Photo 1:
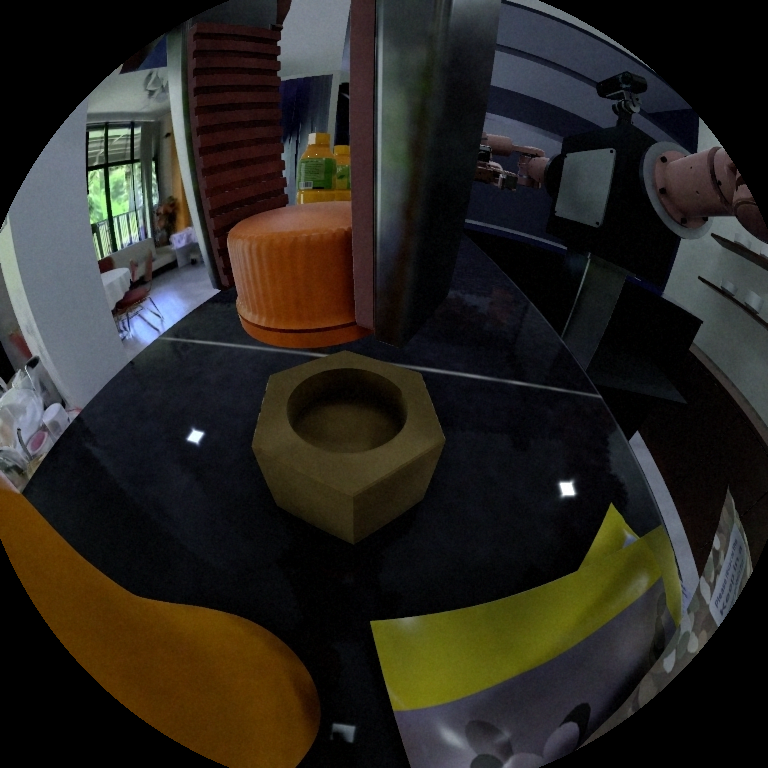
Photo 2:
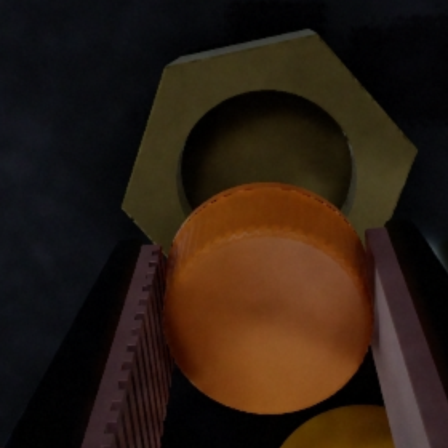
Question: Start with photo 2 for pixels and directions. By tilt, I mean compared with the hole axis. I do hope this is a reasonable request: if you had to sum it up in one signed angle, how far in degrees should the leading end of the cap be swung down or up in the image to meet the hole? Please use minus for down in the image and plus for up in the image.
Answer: -6°

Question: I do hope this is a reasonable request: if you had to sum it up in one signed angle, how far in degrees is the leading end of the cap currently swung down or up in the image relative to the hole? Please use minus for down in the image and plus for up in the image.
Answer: +6°

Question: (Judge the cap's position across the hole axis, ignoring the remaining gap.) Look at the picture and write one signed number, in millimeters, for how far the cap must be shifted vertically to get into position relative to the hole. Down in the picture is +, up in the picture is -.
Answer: -9.1 mm
